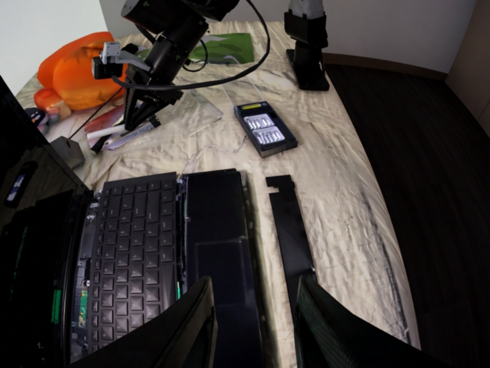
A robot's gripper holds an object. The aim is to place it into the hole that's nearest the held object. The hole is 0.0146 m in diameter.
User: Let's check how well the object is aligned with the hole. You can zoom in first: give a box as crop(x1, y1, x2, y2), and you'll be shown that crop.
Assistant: crop(30, 80, 130, 180)
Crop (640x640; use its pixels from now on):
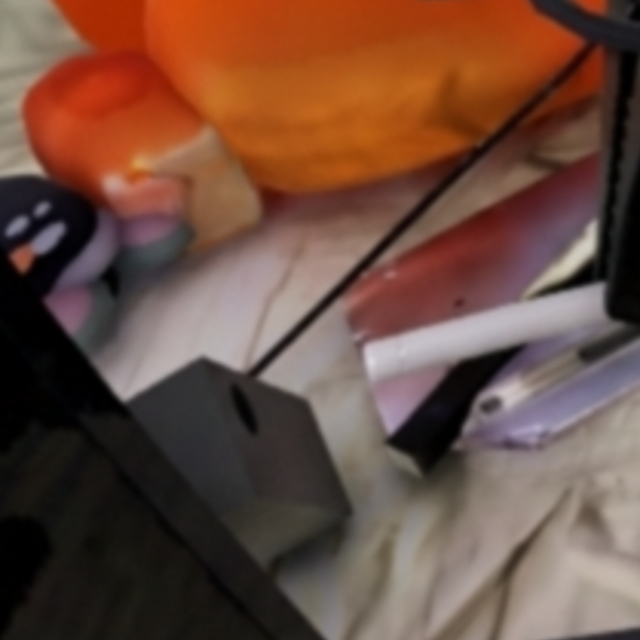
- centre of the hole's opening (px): (244, 409)
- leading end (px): (366, 365)
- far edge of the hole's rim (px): (250, 406)
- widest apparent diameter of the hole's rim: 56 px
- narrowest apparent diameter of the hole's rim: 14 px
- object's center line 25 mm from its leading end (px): (458, 339)
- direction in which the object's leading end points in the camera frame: [-0.79, 0.29, -0.54]
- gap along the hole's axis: 35.6 mm
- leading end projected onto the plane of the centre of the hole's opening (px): (248, 430)
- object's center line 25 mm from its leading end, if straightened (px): (452, 320)
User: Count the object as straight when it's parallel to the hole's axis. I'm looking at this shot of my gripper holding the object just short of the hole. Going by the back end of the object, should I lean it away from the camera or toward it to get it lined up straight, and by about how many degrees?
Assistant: Toward the camera, 11°
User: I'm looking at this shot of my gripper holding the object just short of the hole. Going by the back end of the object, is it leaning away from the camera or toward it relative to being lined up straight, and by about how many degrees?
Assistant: Away from the camera, 11°
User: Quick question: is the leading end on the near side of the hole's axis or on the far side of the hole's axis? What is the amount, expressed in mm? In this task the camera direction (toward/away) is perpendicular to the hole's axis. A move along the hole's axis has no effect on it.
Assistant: Unclear from this view: somewhere between 13.0 mm to the near side and 1.0 mm to the far side. I'd look again from closer, or from another side.
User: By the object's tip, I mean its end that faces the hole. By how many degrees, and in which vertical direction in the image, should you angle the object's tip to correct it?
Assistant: 12° down
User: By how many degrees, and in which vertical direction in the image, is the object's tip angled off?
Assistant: 12° up
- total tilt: 16°
